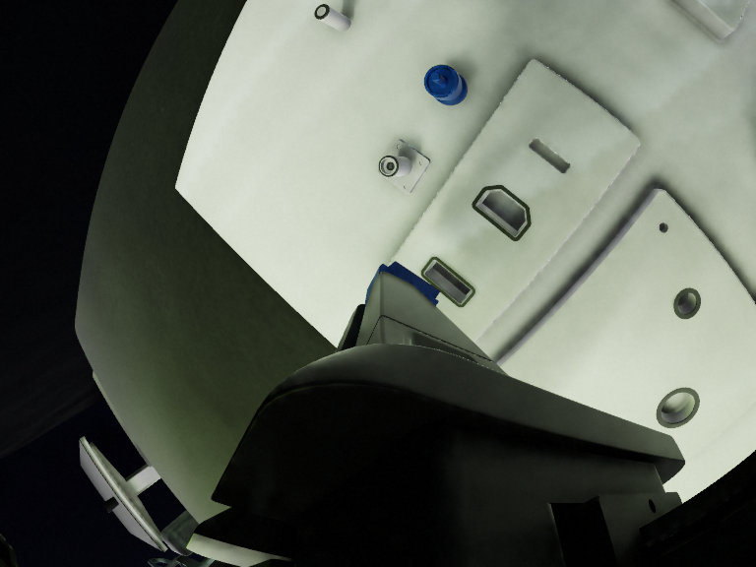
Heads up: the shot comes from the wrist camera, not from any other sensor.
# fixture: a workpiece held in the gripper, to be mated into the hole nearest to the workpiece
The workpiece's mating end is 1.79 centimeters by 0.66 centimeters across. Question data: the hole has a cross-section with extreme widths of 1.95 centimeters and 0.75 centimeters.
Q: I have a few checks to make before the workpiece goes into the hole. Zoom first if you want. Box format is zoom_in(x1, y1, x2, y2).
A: zoom_in(360, 220, 500, 360)
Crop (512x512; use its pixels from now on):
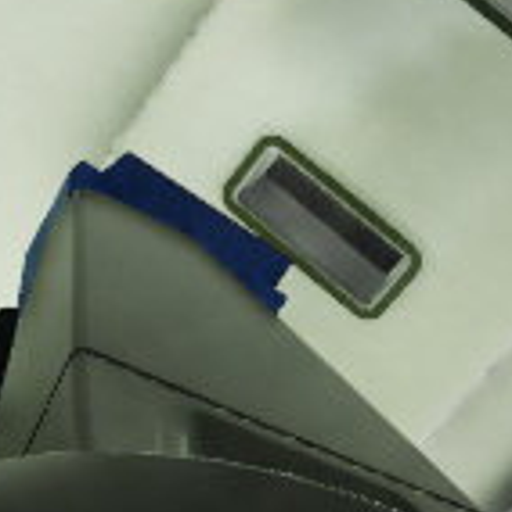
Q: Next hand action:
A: Swing the workpiece's rear end 2° to the left and 3° toward the top of the picture, pivoting on its leading end. Roll it 5° clockwise, as seen from its rear end. Move the workpiece 4.6 mm to the right and 7.7 mm toward the bottom of the picture. Then guide it straight in.
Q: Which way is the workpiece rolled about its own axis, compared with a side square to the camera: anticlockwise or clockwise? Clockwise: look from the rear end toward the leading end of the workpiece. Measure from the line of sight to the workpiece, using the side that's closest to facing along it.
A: anticlockwise
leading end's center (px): (193, 232)
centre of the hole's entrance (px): (320, 228)
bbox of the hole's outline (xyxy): [234, 148, 408, 307]
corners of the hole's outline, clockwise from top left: (272, 148), (408, 260), (367, 307), (234, 197)
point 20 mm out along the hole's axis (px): (267, 286)
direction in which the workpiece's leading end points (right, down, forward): [0.40, -0.34, 0.85]
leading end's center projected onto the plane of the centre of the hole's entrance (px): (284, 157)
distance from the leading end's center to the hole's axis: 9.0 mm
